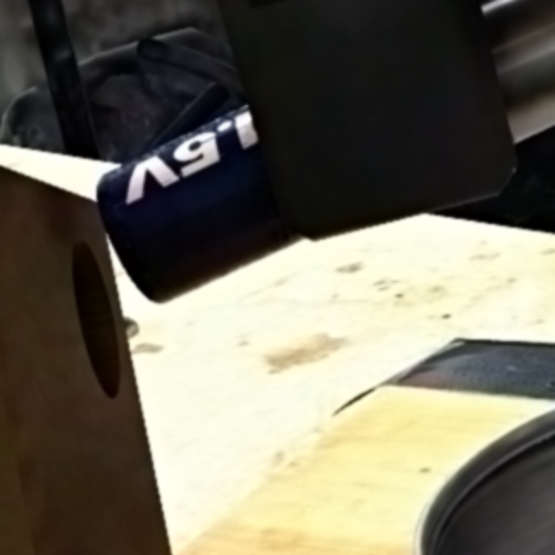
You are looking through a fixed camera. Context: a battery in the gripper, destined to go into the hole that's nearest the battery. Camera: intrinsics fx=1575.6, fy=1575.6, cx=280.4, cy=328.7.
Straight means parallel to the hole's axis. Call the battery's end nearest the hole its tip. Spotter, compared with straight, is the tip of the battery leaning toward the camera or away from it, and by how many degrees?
Away from the camera, 5.5°

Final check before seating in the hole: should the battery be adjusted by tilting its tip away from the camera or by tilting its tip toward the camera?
It should be adjusted by tilting its tip 5.5° toward the camera.

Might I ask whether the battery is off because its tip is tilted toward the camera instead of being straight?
No

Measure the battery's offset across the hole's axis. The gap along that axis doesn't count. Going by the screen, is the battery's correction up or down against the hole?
The correction is down on the screen.

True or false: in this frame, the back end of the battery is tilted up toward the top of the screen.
True

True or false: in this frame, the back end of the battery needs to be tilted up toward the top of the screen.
False

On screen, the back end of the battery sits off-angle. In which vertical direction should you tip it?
Down

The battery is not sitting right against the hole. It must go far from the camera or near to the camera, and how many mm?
Far from the camera, by 2.8 mm.

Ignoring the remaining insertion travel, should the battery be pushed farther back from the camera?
Yes.

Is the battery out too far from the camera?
No
